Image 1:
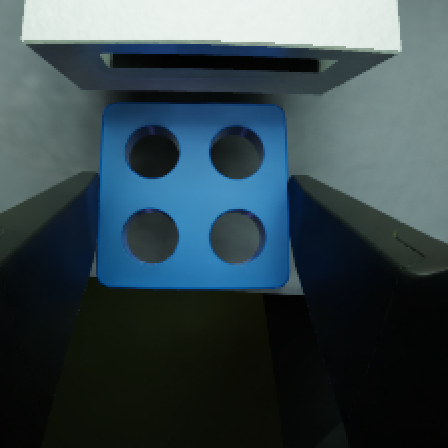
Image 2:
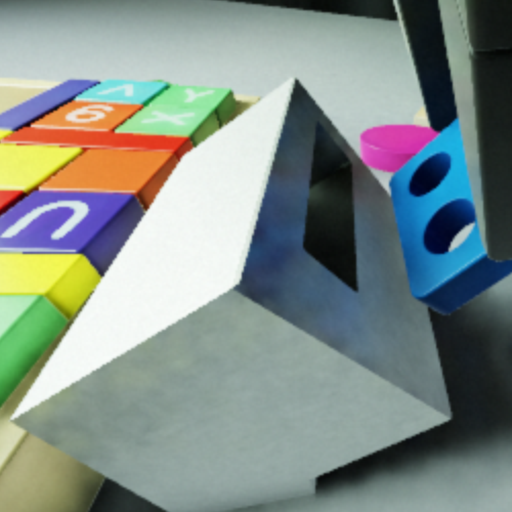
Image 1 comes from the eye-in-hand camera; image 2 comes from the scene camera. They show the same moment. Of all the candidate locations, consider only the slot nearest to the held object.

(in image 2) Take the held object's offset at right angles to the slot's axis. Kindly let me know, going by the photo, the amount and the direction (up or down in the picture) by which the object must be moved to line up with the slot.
Up, 17.3 mm

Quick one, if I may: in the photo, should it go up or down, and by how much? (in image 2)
Up, 17.3 mm

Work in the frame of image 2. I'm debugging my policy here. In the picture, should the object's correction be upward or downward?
Upward

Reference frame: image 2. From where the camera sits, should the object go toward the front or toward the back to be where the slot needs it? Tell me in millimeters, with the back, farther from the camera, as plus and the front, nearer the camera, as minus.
-5.4 mm

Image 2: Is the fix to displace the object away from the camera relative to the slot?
No

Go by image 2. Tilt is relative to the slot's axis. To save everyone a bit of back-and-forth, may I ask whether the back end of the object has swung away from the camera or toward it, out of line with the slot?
Toward

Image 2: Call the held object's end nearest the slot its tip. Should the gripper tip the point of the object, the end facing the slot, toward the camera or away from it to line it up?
Toward the camera

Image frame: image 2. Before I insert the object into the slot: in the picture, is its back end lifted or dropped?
Lifted
